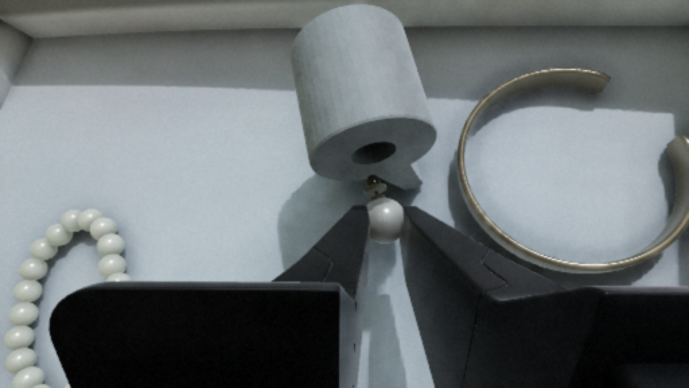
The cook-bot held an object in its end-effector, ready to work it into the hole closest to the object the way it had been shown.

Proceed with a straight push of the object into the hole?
Not yet. Swing the object's rear end 3 deg toward the viewer, pivoting on its leading end. Shift the object 2.1 mm to the right and 9.4 mm toward the viewer. Then guide it straight in.
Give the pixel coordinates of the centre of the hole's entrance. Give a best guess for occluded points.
[373, 153]
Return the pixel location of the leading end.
[371, 175]
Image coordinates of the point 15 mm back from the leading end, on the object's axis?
[384, 223]
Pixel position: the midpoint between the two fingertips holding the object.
[379, 223]
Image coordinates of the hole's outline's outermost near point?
[371, 143]
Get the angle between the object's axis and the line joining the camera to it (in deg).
71
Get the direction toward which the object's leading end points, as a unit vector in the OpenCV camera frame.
[-0.23, -0.93, 0.30]
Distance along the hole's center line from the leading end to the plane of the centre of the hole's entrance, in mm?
2.3 mm
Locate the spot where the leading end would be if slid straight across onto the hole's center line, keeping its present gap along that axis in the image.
[375, 161]
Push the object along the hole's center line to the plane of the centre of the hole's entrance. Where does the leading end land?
[369, 168]
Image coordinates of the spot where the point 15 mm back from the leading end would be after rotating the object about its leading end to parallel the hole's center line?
[383, 223]
